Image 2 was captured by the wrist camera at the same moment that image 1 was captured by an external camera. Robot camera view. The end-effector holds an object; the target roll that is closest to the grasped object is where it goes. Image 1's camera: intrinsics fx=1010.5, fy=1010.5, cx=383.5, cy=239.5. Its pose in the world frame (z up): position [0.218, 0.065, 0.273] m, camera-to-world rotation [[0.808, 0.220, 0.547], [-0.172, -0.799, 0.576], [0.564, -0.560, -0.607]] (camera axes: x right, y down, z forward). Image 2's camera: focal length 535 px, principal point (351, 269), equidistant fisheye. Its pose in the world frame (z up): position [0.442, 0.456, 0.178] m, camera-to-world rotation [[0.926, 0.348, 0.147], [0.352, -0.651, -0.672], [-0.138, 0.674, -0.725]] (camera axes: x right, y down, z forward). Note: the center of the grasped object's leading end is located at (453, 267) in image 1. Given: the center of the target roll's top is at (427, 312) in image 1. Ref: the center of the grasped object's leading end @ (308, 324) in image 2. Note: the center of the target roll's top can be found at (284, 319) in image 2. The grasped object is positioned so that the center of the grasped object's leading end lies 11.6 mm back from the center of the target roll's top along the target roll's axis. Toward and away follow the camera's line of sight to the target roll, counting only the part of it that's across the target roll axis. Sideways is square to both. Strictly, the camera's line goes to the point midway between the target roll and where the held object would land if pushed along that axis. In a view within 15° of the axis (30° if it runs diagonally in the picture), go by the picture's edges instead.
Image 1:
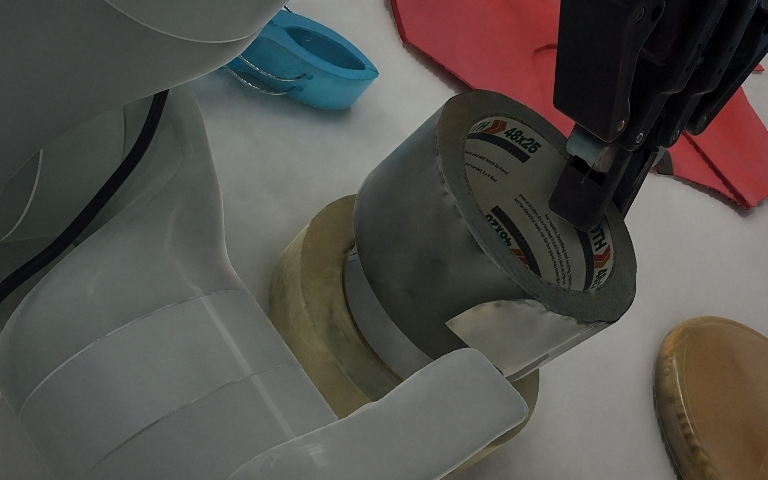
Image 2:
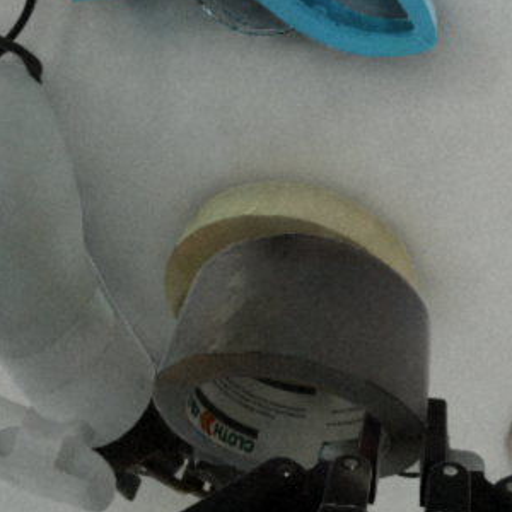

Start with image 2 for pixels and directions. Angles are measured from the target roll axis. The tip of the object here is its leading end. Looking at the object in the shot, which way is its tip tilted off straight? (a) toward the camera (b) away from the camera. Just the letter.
a

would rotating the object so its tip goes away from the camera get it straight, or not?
yes

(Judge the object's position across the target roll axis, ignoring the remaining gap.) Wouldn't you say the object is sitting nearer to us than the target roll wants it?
Yes

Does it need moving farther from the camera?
Yes.

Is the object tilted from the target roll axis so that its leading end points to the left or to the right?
Left
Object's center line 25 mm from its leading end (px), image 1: (495, 235)
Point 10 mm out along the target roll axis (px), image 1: (442, 298)
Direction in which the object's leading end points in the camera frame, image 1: [-0.61, 0.51, 0.61]
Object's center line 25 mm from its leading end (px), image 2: (297, 374)
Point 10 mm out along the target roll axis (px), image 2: (279, 336)
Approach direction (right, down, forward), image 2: [0.14, -0.67, 0.73]
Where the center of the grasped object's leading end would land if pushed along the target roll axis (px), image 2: (313, 304)
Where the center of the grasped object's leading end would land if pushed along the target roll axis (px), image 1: (436, 282)

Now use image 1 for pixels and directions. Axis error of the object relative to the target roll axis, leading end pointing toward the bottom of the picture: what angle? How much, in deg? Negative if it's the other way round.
-4

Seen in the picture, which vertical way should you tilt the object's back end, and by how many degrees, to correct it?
Up, 4°
